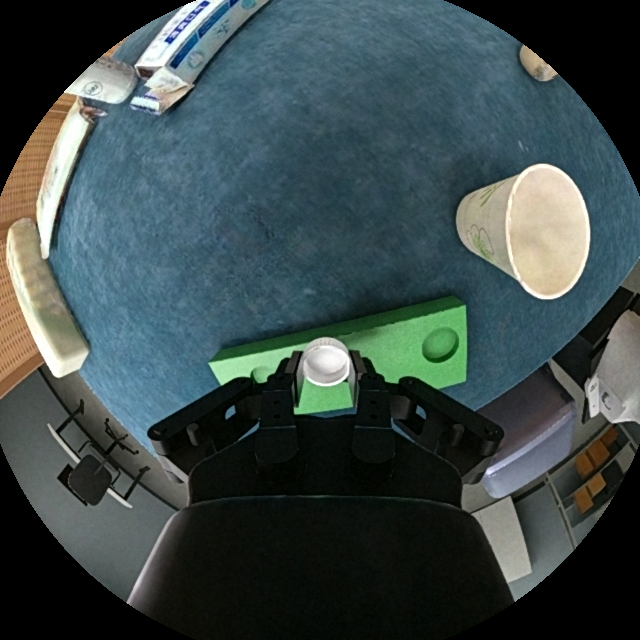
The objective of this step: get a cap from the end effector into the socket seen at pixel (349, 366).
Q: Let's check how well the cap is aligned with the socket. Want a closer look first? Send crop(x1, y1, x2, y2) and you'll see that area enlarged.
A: crop(210, 250, 380, 420)
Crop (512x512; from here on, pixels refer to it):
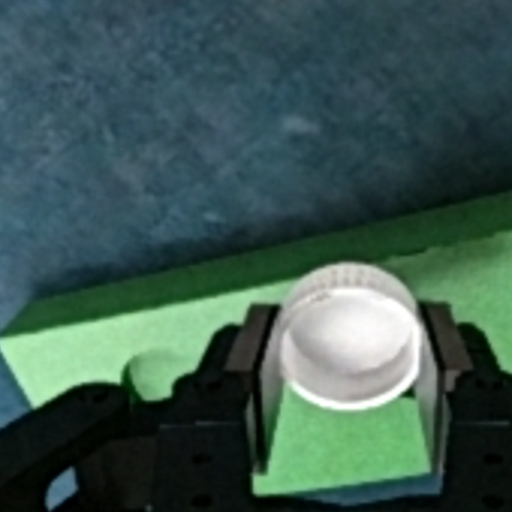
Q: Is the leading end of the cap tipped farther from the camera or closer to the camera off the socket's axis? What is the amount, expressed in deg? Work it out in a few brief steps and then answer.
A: If it were straight, the cap would be seen about 33° from end-on
It's seen about 34° from end-on
Its back end leans 34 - 33 = 1° farther from the camera, so its leading end points closer to the camera
Answer: closer, 1°
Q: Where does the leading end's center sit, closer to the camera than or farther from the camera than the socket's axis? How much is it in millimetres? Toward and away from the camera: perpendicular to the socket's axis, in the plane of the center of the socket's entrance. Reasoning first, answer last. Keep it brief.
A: Leading end at [349, 318], socket at [421, 351]
Gap along the axis ≈ 20.1 mm
Pushed straight in, it lands at [357, 276]
Its miss has a component of 69.0 px closer to the camera
Scale that way ≈ 3.23 px/mm
Offset = 69.0 / 3.23 = 21.4 mm
Answer: closer, 21.4 mm
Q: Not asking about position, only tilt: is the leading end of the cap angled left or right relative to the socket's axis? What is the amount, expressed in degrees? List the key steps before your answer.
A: Leading end at [349, 318]
10 mm back along its center line: [349, 344]
If it were straight, that would be at [344, 343]
The difference has a component of 4.6 px right
At about 4.58 px/mm, that's 4.6 / 4.58 = 1.0 mm
Its back end leans asin(1.0 / 10) = 6° that way, so its leading end points left
Answer: left, 6°
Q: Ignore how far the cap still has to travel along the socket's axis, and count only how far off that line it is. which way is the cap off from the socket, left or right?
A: left
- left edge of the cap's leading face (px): [282, 315]
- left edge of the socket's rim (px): [359, 346]
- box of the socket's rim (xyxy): [359, 298, 482, 399]
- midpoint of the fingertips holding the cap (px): [349, 354]
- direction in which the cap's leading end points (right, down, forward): [0.02, -0.42, 0.91]
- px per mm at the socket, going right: 3.7
